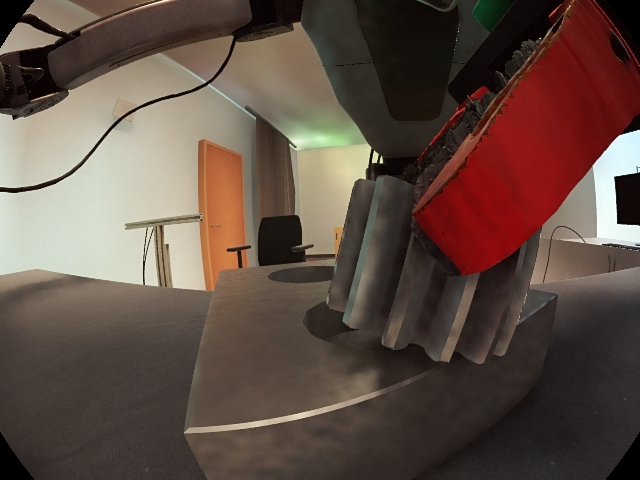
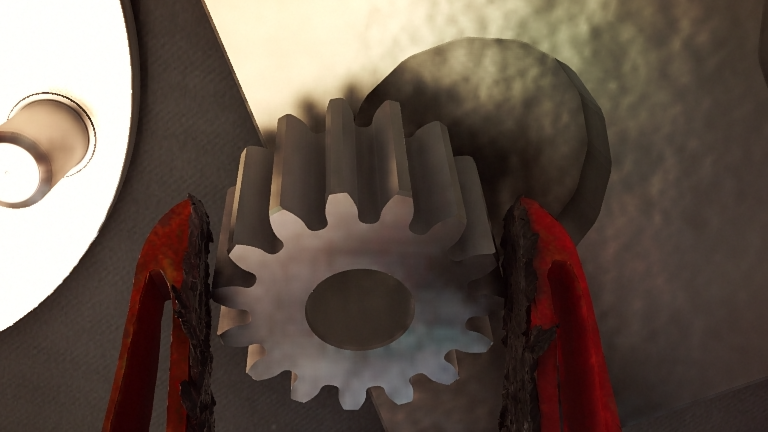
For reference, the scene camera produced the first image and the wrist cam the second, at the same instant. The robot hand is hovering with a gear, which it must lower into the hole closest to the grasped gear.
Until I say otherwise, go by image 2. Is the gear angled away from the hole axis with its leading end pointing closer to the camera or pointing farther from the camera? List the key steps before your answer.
Leading end at [355, 208]
20 mm back along its center line: [359, 287]
If it were straight, that would be at [359, 254]
The difference has a component of 33.4 px farther from the camera
At about 6.31 px/mm, that's 33.4 / 6.31 = 5.3 mm
Its tail end leans asin(5.3 / 20) = 15° that way, so its leading end points closer to the camera
So: Closer

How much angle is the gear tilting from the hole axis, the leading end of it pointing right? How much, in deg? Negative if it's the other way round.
5
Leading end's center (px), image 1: [418, 318]
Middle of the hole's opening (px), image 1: [380, 313]
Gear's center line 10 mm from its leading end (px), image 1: [431, 275]
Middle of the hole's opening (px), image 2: [477, 173]
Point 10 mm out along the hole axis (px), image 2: [487, 191]
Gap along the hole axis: 6.1 mm
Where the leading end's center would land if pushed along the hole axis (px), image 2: [354, 196]
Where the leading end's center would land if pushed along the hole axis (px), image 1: [416, 342]

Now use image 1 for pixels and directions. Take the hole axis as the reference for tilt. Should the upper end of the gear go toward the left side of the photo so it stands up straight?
Yes

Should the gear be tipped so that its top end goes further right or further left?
left

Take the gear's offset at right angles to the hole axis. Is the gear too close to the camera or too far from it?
Too close

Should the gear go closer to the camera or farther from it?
Farther
